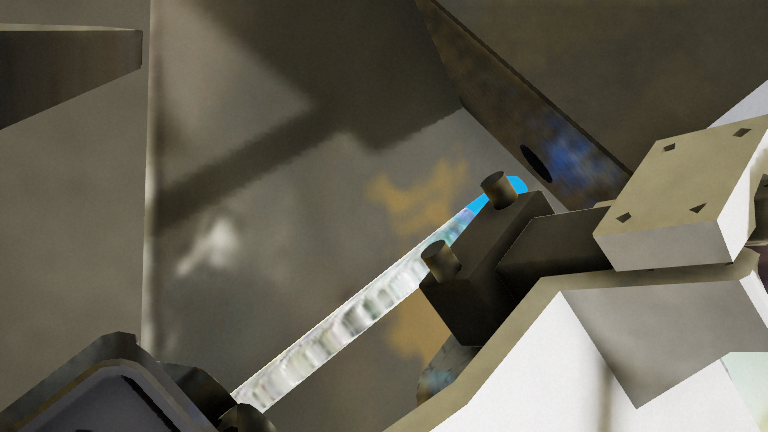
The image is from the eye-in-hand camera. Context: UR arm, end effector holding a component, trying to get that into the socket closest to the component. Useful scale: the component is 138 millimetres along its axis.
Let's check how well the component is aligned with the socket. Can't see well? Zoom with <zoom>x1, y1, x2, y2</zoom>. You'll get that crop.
<zoom>410, 110, 580, 280</zoom>
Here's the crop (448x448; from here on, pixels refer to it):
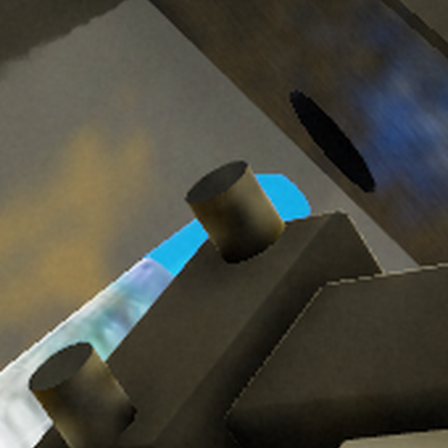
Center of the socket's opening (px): (332, 141)
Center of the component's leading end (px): (292, 194)
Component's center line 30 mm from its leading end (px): (48, 389)
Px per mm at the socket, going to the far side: 2.2
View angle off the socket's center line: 78.2 degrees
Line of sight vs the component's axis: 72.0 degrees
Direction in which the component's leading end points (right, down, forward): [0.78, -0.61, 0.14]
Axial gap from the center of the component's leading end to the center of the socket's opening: 6.7 mm
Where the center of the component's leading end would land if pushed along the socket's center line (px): (347, 150)
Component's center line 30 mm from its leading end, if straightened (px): (45, 391)
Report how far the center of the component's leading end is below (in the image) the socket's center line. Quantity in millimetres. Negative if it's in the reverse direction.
1.6
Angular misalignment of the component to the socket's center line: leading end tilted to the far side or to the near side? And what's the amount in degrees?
Far side, 8.0 degrees
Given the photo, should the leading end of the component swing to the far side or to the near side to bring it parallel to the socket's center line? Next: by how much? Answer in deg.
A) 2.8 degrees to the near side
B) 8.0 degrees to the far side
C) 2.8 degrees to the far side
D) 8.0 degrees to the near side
D
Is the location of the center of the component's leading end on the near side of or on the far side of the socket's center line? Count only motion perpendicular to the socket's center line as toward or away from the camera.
Near side
